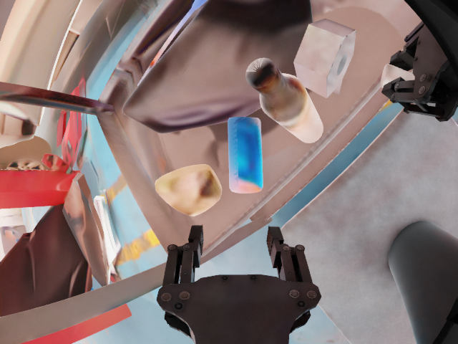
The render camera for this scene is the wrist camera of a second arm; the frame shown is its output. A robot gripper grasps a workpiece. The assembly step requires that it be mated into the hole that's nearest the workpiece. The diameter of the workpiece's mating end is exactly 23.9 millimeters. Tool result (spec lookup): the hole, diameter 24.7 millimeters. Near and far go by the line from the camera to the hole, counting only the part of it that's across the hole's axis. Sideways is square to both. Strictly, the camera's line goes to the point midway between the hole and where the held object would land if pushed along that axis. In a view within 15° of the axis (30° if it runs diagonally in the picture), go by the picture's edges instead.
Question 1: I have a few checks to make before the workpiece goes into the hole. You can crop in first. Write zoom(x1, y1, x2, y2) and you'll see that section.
zoom(310, 0, 410, 100)
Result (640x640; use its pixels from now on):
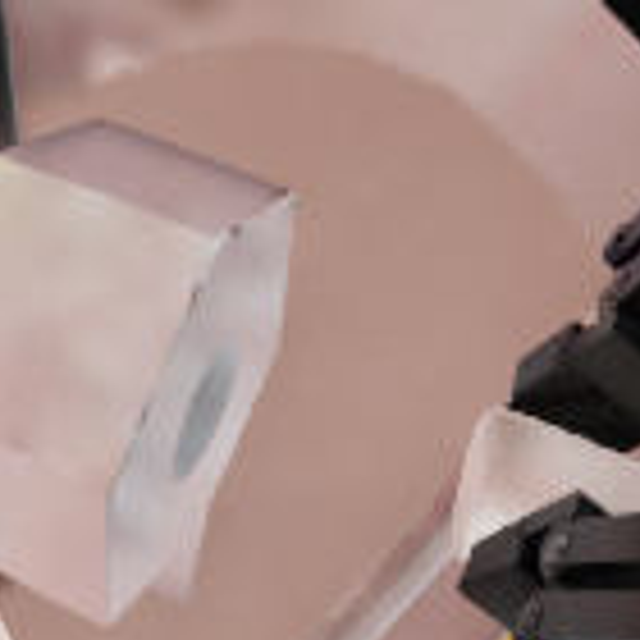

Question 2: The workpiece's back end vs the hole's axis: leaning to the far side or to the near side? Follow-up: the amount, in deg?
Far side, 11 degrees

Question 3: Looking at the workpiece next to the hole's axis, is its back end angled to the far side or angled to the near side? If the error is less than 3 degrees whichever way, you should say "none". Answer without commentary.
Far side

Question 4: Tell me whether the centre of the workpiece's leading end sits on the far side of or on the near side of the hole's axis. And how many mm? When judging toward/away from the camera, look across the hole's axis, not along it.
Hard to tell from this view: somewhere between 4 mm to the near side and 10 mm to the far side. A closer look or another angle would help.

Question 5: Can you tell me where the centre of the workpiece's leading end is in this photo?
(472, 480)

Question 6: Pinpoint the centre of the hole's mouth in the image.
(207, 410)

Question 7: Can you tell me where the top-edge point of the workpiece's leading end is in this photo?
(491, 402)

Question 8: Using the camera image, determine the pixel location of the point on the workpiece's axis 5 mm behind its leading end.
(503, 492)

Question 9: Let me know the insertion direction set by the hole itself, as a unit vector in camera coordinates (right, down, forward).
[-0.73, -0.56, 0.40]
